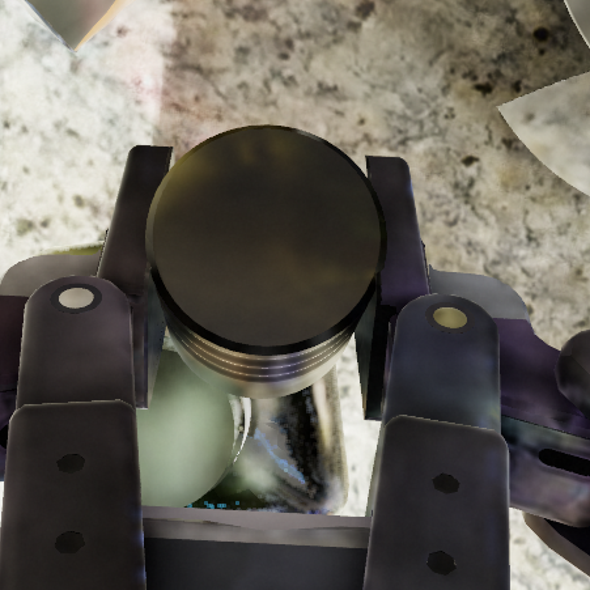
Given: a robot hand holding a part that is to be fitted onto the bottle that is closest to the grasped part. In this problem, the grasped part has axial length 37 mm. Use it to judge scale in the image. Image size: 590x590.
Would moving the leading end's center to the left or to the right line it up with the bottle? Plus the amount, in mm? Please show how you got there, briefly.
Leading end at [260, 303], bottle at [152, 430]
Gap along the axis ≈ 6.6 mm
Pushed straight on, it lands at [260, 302]
Its miss has a component of 108.2 px to the right
Scale that way ≈ 5.99 px/mm
Offset = 108.2 / 5.99 = 18.1 mm
Final answer: 18.1 mm left

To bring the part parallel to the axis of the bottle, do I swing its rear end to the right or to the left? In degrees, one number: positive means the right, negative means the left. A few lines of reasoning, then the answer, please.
Leading end at [260, 303]
30 mm back along its center line: [265, 250]
If it were straight, that would be at [259, 310]
The difference has a component of 6.1 px to the right
At about 7.54 px/mm, that's 6.1 / 7.54 = 0.8 mm
Its rear end leans asin(0.8 / 30) = 2° that way, so its leading end points to the left
Final answer: -2

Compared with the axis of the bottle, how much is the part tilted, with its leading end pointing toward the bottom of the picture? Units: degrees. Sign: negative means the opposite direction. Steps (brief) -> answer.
Leading end at [260, 303]
30 mm back along its center line: [265, 250]
If it were straight, that would be at [259, 310]
The difference has a component of 60.1 px toward the top of the picture
At about 7.55 px/mm, that's 60.1 / 7.55 = 8.0 mm
Its rear end leans asin(8.0 / 30) = 15° that way, so its leading end points toward the bottom of the picture
Final answer: 15

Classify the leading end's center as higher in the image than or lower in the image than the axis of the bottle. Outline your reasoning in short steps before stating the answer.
Leading end at [260, 303], bottle at [152, 430]
Gap along the axis ≈ 6.6 mm
Pushed straight on, it lands at [260, 302]
Its miss has a component of 128.6 px toward the top of the picture
Scale that way ≈ 6.0 px/mm
Offset = 128.6 / 6.0 = 21.4 mm
Final answer: Higher

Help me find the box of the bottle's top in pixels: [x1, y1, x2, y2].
[70, 348, 234, 513]

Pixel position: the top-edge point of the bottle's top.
[152, 347]
